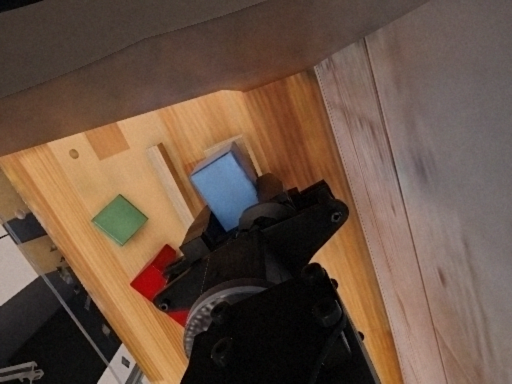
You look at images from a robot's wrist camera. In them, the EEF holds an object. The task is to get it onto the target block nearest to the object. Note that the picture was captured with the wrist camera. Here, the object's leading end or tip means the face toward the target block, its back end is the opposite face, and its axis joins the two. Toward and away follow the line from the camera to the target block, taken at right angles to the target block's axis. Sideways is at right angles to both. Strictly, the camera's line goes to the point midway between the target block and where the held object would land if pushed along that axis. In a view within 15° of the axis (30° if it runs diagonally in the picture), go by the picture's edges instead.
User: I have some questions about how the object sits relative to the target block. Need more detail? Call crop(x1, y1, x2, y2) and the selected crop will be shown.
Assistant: crop(140, 110, 300, 270)
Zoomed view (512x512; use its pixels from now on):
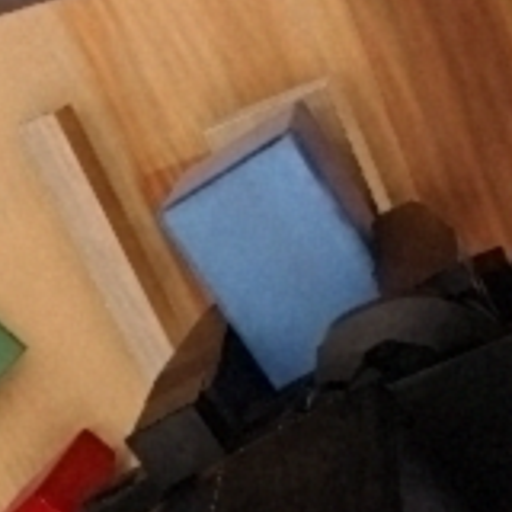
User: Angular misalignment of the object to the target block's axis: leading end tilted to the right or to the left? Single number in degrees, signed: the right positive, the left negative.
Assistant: -3
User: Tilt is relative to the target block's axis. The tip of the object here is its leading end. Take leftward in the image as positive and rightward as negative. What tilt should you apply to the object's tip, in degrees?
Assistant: -3°
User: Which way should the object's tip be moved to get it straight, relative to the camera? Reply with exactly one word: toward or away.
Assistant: toward
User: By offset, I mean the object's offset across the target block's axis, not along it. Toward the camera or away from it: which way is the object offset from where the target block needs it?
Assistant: Away
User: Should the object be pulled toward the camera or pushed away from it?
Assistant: pulled
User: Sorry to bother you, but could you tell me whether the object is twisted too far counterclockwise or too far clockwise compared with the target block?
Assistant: Counterclockwise
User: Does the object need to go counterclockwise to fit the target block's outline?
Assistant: No
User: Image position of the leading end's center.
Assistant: (318, 254)
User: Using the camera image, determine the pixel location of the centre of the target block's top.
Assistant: (320, 237)
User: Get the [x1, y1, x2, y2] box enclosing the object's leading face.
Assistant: [181, 96, 449, 397]
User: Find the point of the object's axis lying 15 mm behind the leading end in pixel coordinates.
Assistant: (313, 277)
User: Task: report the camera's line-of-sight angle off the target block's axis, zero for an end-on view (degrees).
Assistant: 21
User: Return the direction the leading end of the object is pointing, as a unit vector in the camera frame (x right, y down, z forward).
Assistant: [0.01, -0.30, 0.95]
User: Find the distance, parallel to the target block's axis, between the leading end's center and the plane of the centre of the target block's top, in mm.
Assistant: 3.2 mm
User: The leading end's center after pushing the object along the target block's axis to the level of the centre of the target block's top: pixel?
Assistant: (320, 249)
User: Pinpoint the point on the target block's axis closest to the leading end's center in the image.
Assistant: (318, 241)
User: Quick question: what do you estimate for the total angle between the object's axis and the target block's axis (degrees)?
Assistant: 5
